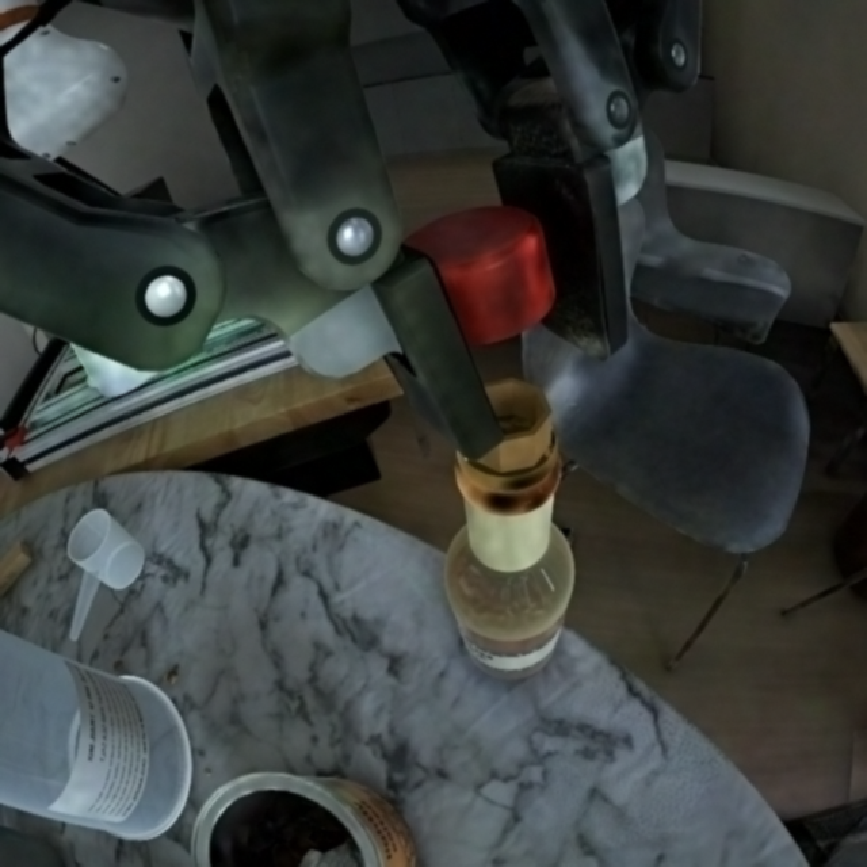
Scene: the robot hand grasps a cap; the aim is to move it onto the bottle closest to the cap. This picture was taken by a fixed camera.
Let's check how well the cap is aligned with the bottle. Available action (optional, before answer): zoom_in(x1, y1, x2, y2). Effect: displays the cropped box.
zoom_in(340, 160, 660, 480)
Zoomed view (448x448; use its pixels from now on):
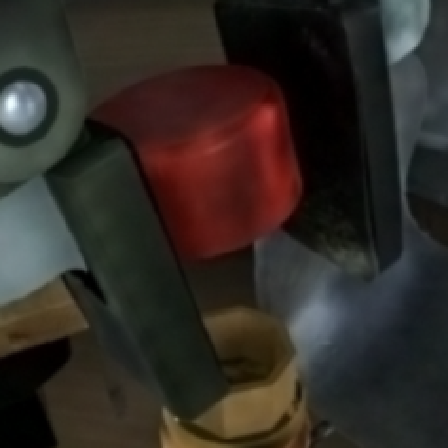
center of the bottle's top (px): (232, 347)
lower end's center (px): (204, 199)
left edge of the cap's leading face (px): (111, 221)
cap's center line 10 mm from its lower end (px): (183, 130)
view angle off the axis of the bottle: 45.7 degrees
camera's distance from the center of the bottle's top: 9.7 cm
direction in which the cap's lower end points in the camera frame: [0.32, 0.64, 0.71]
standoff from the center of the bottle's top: 27 mm
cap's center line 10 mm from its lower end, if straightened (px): (196, 127)
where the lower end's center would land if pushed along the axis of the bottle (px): (219, 350)
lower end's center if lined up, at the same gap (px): (221, 196)
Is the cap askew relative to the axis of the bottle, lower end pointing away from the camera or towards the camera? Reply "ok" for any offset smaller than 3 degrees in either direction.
ok
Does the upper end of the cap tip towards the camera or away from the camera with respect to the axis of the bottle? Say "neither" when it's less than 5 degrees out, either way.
neither
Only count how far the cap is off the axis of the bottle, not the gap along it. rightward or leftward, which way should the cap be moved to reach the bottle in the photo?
rightward
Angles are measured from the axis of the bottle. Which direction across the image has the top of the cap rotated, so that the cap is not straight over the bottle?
Left
